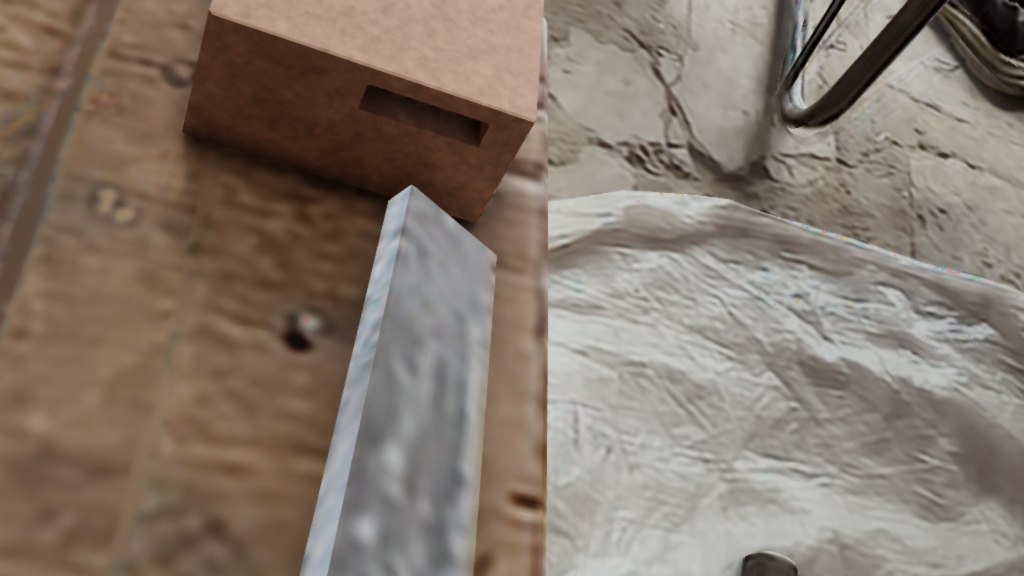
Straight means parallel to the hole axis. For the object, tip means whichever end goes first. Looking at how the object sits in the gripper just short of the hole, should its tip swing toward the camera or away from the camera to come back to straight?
Its tip should swing 10° toward the camera.
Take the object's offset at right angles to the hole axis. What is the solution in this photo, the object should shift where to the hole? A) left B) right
A
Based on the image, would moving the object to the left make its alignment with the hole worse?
No
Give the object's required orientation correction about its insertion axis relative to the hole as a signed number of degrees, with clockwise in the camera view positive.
-27°
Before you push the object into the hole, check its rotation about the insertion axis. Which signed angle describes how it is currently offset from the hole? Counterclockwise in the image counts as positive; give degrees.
-27°
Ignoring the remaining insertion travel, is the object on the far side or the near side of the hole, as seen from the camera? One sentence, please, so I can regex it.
It is on the far side.
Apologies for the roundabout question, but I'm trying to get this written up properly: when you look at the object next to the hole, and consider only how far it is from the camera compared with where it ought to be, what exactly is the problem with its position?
It's too far from the camera
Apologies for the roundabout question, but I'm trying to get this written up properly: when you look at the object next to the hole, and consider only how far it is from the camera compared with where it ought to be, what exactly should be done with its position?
Move it closer to the camera
